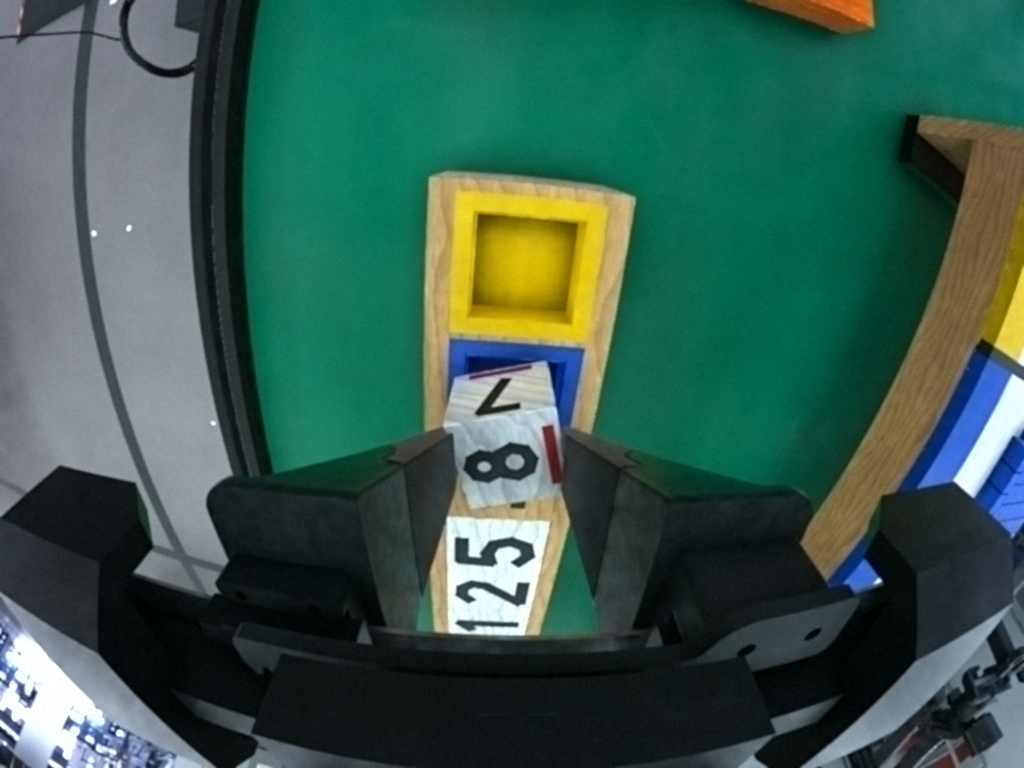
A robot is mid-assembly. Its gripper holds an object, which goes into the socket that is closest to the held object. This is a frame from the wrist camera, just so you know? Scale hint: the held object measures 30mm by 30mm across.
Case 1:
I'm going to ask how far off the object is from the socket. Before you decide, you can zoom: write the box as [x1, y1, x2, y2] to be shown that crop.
[420, 310, 640, 530]
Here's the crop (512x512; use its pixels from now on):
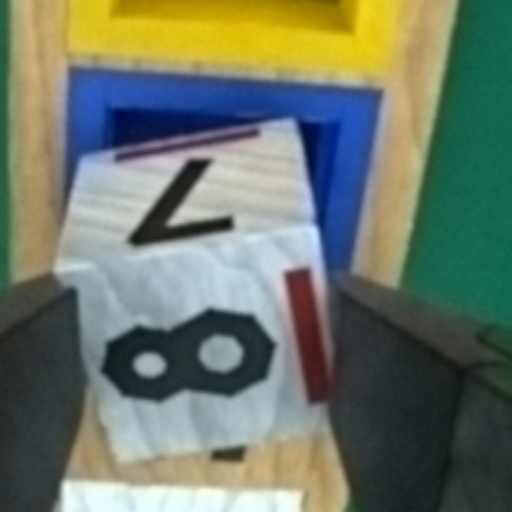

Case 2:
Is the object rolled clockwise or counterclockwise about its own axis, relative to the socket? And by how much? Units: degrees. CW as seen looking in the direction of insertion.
counterclockwise, 16 degrees

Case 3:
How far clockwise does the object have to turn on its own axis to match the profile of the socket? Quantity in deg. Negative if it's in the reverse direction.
16

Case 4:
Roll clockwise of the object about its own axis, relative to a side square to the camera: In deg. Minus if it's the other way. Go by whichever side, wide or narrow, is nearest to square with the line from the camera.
-11

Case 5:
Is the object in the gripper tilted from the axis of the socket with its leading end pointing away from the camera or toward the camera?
away

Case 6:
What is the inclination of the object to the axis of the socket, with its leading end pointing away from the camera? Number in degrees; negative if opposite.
3

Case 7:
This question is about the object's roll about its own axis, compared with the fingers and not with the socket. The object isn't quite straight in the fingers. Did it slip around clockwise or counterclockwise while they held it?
It slipped around counterclockwise, 12 degrees.
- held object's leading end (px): (208, 229)
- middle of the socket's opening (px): (213, 213)
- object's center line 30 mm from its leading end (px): (208, 355)
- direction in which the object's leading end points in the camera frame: [-0.01, -0.45, 0.89]
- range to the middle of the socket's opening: 15.3 cm
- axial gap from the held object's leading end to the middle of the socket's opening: 0.48 cm
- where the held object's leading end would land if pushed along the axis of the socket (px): (207, 212)
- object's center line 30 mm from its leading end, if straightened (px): (214, 364)
